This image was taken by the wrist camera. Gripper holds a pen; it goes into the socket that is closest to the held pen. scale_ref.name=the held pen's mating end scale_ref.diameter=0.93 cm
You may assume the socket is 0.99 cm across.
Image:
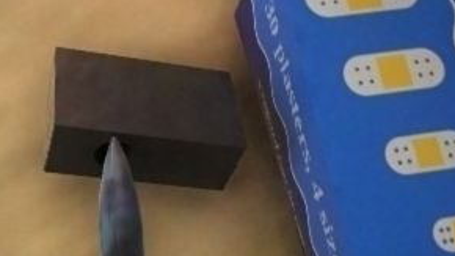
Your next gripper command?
Tilt the pen's tail end 14.4° to the near side, pivoting on its leading end. Move the pen 7.0 mm to the far side. Then guide it straight in.
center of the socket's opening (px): [114, 155]
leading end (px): [114, 138]
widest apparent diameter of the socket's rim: 40 px
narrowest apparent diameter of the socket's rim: 26 px
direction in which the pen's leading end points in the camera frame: [-0.07, -0.89, 0.46]
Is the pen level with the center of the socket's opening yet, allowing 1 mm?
yes
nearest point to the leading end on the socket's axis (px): [114, 157]
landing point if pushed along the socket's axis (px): [114, 135]
